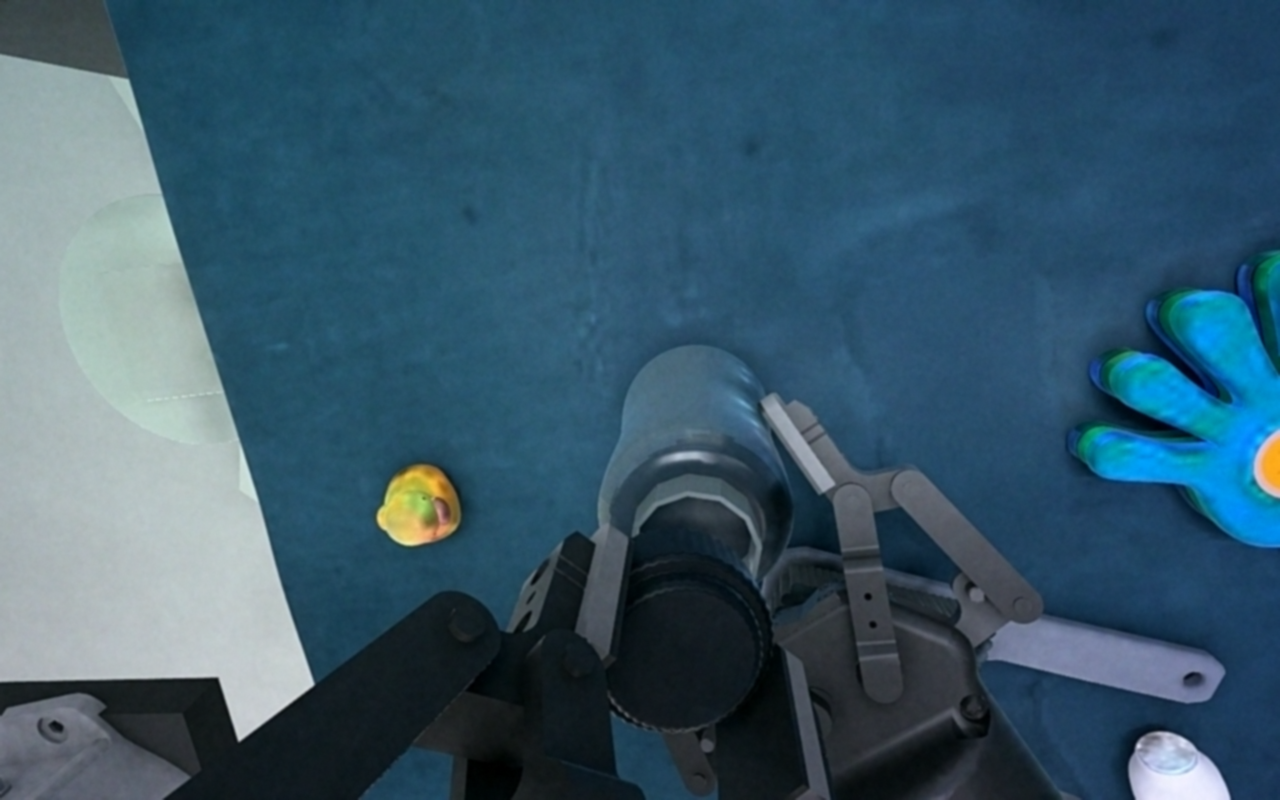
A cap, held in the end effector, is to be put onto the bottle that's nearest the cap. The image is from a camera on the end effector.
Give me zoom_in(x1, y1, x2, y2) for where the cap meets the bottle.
zoom_in(520, 430, 820, 730)
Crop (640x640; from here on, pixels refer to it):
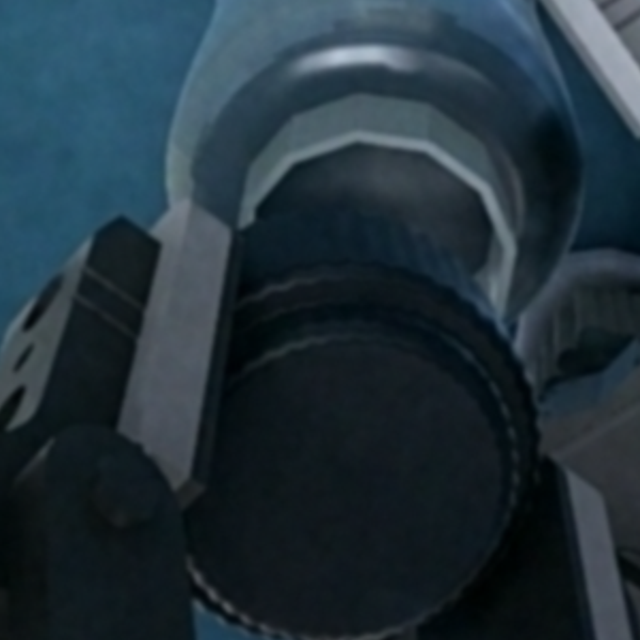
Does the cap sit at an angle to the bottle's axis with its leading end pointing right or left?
left
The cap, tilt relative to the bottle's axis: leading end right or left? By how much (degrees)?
9.2° left
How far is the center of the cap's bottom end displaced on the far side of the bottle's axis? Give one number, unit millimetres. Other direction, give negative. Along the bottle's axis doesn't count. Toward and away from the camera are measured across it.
0
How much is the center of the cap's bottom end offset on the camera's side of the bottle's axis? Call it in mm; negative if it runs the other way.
0
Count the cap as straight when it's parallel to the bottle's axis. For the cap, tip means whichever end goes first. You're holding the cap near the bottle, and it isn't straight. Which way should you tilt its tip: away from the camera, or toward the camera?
toward
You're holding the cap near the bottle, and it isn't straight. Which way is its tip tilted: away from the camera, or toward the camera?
away
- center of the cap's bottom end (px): (317, 387)
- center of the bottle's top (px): (371, 260)
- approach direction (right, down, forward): [0.09, -0.29, 0.95]
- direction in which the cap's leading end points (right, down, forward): [-0.08, -0.18, 0.98]
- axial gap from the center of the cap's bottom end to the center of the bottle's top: 29 mm
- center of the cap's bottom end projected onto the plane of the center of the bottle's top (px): (328, 255)
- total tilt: 11.3°
